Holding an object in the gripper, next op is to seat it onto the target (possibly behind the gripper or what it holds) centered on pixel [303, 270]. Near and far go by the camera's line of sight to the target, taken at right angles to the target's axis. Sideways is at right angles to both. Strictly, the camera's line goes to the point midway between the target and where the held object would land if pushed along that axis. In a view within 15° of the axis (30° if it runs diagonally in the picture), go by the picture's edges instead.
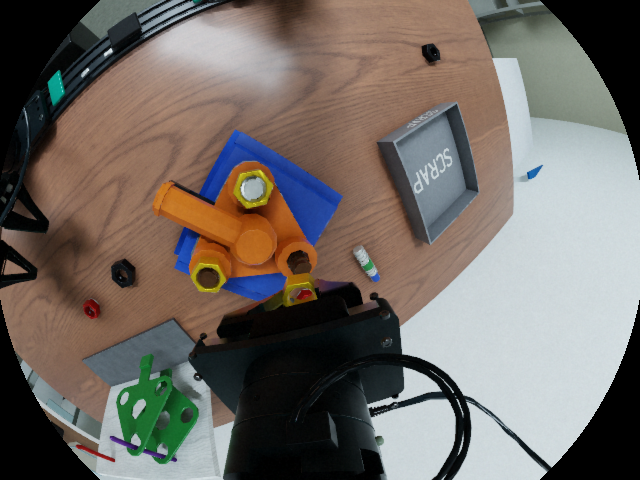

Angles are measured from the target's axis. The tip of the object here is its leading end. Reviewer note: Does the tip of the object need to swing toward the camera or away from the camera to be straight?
The tip needs to swing 8.1° toward the camera.

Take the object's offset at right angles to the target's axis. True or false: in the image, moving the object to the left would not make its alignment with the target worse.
False

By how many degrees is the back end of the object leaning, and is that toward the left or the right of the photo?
14.1°, toward the left.

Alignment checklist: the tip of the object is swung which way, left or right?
right
